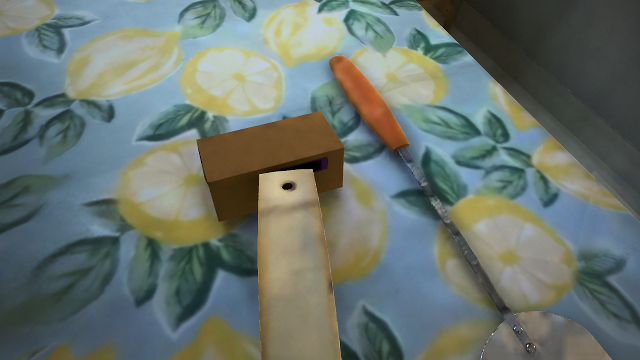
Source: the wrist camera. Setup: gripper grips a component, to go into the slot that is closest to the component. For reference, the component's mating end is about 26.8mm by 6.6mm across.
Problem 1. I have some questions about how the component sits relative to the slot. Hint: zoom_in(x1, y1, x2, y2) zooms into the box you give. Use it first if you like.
zoom_in(180, 130, 390, 340)
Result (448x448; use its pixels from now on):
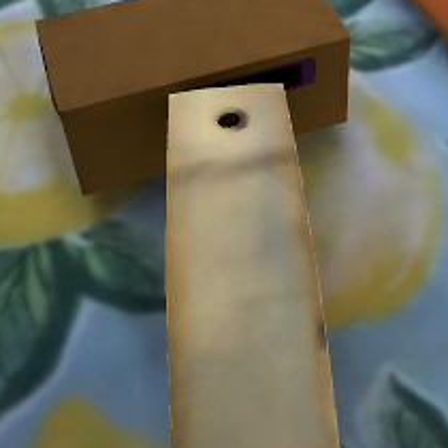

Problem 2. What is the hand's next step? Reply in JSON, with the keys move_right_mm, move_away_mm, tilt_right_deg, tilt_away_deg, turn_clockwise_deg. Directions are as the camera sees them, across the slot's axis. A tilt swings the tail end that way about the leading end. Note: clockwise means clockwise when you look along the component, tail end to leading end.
{"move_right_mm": 5.6, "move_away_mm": 5.4, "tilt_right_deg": 11, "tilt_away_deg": 10, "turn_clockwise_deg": 0}
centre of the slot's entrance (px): [247, 88]
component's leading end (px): [224, 95]
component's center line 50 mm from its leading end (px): [240, 257]
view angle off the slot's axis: 45°
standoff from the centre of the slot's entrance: 4.2 mm
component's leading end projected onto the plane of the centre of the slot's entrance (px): [219, 84]
